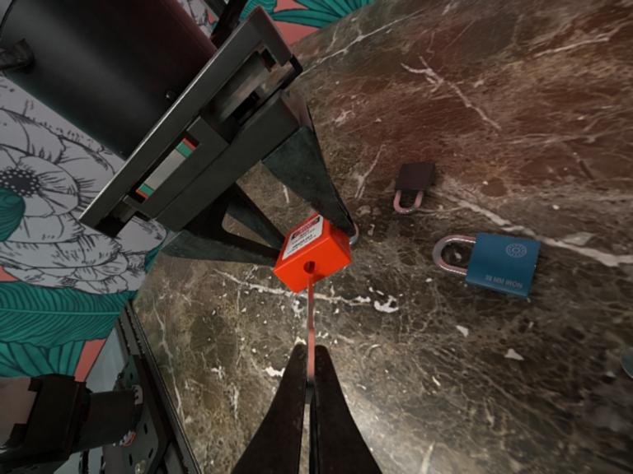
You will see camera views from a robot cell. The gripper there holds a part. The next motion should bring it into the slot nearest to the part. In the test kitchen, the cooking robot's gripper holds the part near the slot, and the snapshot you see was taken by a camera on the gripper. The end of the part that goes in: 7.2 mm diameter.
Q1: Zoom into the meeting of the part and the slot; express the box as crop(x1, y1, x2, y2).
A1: crop(270, 250, 370, 350)
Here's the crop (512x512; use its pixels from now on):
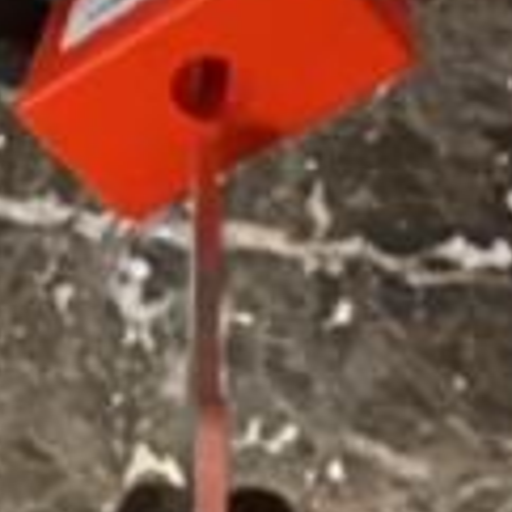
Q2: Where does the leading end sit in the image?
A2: (205, 146)
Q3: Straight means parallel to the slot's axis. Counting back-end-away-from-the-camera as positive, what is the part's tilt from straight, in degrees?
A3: 3 degrees
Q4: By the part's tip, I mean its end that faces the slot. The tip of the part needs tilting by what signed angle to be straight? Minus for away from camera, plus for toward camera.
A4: -3°
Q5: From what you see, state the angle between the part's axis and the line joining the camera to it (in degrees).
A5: 42
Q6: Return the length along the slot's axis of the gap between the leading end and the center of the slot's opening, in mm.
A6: 2.3
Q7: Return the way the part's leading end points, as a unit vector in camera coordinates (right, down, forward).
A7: [-0.01, -0.53, 0.85]
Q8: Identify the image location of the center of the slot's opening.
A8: (210, 89)
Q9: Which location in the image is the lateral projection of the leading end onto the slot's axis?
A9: (208, 103)
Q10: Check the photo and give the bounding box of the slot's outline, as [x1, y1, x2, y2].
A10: [169, 56, 251, 122]
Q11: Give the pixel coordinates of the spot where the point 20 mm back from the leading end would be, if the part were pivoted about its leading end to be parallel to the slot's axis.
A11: (185, 291)
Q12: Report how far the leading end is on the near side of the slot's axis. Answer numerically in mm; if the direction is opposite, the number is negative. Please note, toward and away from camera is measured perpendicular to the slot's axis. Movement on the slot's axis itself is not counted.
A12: -5.6
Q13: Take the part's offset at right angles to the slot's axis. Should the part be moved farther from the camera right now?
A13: No
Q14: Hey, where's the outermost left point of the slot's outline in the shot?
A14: (169, 84)
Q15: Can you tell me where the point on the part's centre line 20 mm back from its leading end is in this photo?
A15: (203, 301)
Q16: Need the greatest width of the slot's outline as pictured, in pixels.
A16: 82
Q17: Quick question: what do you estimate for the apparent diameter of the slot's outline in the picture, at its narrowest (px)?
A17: 66
